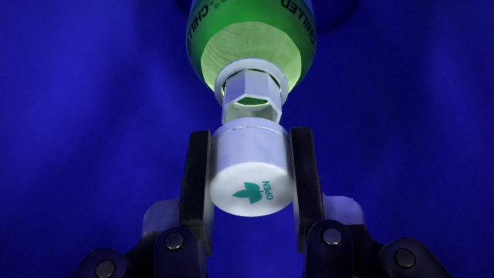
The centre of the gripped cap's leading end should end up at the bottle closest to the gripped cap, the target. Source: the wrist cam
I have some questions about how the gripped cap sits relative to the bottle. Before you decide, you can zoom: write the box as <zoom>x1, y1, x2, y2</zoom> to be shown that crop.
<zoom>160, 50, 330, 220</zoom>
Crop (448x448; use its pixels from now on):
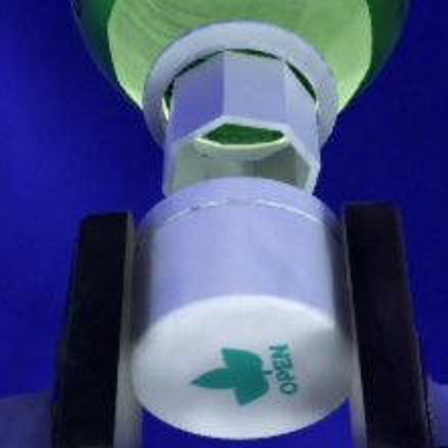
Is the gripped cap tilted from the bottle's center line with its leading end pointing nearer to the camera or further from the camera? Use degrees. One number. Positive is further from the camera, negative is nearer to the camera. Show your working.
If it were straight, the gripped cap would be seen about 43° from end-on
It's seen about 48° from end-on
Its back end leans 48 - 43 = 5° further from the camera, so its leading end points nearer to the camera
Answer: -5
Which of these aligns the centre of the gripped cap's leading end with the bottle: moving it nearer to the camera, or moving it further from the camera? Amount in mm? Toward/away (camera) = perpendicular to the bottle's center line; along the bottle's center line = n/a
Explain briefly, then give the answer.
Leading end at (239, 253), bottle at (240, 179)
Gap along the axis ≈ 21.2 mm
Pushed straight on, it lands at (238, 156)
Its miss has a component of 22.5 px nearer to the camera
Scale that way ≈ 5.16 px/mm
Offset = 22.5 / 5.16 = 4.4 mm
Answer: further, 4.4 mm
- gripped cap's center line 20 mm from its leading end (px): (243, 371)
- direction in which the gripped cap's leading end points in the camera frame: [-0.02, -0.73, 0.69]
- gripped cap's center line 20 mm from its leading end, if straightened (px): (240, 363)
